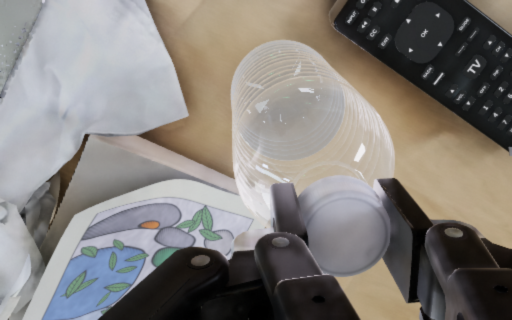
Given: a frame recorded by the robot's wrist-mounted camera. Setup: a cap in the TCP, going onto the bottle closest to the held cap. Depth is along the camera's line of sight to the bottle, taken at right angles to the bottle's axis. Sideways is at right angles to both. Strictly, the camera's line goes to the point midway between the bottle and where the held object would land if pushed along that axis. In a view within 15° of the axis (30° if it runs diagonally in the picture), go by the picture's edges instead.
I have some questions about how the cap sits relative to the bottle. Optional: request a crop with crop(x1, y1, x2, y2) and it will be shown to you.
crop(240, 120, 390, 270)
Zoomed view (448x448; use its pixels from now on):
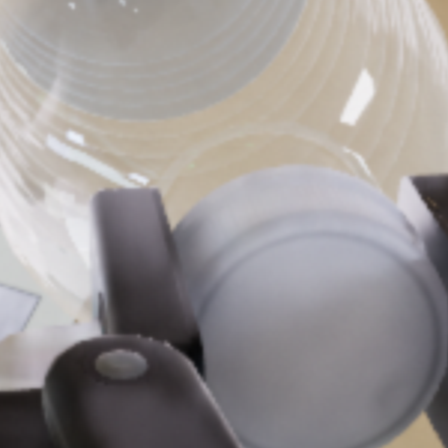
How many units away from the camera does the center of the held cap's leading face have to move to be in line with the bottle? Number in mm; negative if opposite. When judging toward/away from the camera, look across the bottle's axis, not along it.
0
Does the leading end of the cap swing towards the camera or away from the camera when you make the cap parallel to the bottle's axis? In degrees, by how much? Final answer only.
towards, 1°
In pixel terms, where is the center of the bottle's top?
x=266, y=245
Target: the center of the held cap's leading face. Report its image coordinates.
x=289, y=296
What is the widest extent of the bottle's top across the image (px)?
255 px
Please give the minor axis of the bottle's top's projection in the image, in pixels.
230 px
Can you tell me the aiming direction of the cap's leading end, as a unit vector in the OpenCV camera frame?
[-0.05, -0.31, 0.95]
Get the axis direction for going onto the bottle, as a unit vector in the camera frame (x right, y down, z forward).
[-0.04, -0.33, 0.94]
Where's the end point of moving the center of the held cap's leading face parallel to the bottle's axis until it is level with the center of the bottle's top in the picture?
x=266, y=243
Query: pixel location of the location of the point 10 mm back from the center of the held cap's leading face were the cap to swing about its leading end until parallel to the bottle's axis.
x=308, y=341
